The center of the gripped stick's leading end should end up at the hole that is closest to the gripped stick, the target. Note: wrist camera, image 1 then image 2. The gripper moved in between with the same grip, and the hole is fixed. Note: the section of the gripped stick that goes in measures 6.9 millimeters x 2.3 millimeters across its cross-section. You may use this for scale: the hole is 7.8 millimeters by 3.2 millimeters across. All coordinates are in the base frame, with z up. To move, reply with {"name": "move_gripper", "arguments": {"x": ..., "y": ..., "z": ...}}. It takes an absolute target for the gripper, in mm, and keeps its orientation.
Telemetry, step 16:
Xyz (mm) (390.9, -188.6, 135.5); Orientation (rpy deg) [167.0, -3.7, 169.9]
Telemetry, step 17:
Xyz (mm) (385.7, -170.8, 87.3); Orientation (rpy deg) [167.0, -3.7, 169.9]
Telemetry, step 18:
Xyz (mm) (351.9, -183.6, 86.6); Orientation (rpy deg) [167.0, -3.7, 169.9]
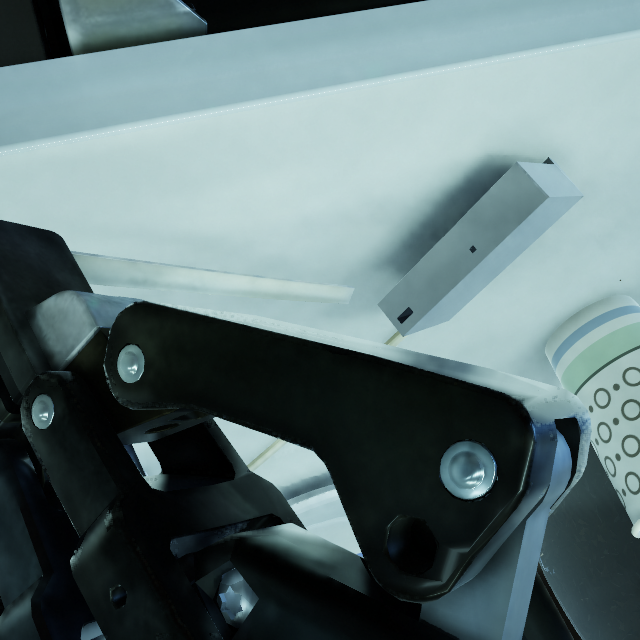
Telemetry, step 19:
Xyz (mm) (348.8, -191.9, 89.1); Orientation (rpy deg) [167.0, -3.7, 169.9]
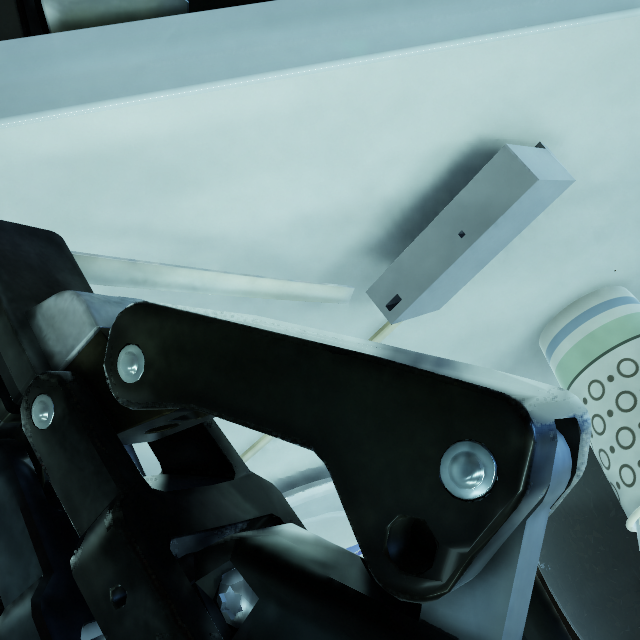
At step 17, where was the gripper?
(385.7, -170.8, 87.3)

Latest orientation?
[167.0, -3.7, 169.9]
